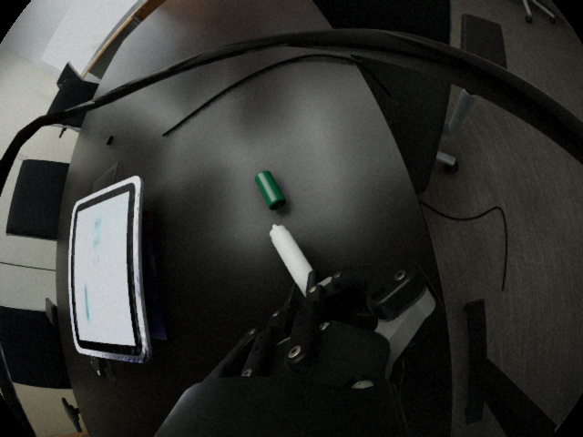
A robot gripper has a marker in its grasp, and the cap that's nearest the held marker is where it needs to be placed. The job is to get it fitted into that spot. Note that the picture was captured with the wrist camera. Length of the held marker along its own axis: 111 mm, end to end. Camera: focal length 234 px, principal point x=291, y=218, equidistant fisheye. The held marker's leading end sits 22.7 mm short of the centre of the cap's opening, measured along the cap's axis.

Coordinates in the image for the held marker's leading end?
x=273, y=225
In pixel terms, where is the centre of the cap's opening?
x=278, y=205
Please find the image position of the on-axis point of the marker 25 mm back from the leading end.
x=286, y=247
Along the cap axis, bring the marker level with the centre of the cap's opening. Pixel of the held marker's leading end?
x=263, y=204
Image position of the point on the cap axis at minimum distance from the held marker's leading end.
x=288, y=224
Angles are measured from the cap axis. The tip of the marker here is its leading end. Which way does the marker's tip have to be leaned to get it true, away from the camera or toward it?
Toward
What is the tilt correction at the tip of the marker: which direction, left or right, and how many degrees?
Right, 3°
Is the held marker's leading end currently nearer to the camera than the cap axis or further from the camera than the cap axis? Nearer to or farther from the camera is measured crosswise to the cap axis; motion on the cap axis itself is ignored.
nearer
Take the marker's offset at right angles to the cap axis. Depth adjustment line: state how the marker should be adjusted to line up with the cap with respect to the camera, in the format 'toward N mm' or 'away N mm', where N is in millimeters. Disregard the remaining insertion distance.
away 14.8 mm
